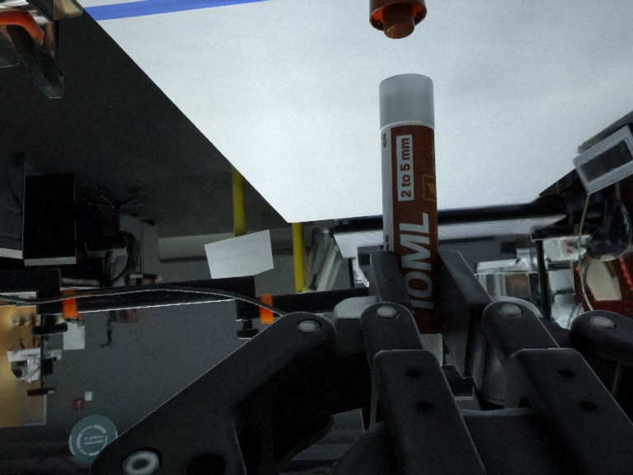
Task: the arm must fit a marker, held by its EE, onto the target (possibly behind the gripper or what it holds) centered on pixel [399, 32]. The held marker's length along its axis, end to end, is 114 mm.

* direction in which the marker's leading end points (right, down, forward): [-0.01, -0.99, 0.13]
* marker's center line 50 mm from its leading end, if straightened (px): x=420, y=232
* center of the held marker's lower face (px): x=405, y=84
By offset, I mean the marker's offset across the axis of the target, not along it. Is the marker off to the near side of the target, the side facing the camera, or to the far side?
far
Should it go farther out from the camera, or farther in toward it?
Farther in toward the camera, 4 mm.
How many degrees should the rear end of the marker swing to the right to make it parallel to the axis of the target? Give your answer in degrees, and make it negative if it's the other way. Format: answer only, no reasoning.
4
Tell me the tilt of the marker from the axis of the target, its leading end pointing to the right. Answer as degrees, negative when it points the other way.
4
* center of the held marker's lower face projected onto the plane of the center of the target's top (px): x=401, y=37
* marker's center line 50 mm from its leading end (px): x=410, y=233
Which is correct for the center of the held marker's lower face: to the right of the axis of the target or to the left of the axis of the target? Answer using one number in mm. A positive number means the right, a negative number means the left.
0
